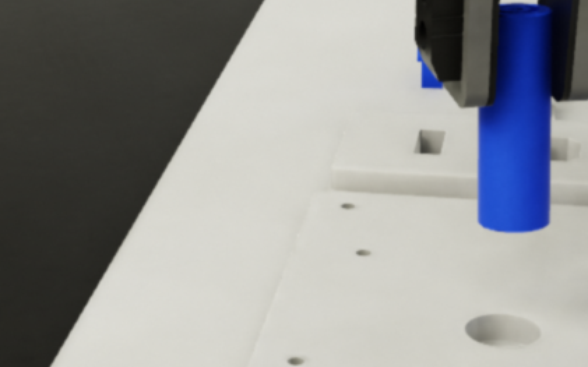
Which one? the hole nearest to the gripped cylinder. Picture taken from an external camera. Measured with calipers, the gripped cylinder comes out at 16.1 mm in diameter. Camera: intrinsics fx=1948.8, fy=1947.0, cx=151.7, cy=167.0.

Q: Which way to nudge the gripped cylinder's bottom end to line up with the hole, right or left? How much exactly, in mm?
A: 1 mm left

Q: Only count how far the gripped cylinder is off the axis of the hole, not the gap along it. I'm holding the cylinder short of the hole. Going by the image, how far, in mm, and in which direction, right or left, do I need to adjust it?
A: 1 mm, left

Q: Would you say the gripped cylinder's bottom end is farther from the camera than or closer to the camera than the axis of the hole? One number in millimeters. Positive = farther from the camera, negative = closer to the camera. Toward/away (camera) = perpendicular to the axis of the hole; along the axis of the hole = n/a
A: +1

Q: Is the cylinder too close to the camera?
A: No.

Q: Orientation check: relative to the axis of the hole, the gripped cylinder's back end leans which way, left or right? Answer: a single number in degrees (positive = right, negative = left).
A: -2.2

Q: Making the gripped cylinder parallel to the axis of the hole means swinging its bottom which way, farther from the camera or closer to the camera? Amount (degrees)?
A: 7.2 degrees farther

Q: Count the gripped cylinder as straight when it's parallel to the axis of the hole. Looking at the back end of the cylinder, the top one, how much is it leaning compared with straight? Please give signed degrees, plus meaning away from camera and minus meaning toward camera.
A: +7.2°
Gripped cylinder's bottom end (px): [513, 223]
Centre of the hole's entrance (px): [503, 329]
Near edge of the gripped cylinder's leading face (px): [513, 233]
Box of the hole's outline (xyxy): [465, 313, 541, 346]
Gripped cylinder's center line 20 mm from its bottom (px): [514, 137]
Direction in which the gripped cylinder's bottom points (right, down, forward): [0.04, 0.97, 0.25]
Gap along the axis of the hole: 26 mm
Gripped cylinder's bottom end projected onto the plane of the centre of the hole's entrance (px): [508, 327]
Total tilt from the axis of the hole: 7.5 degrees
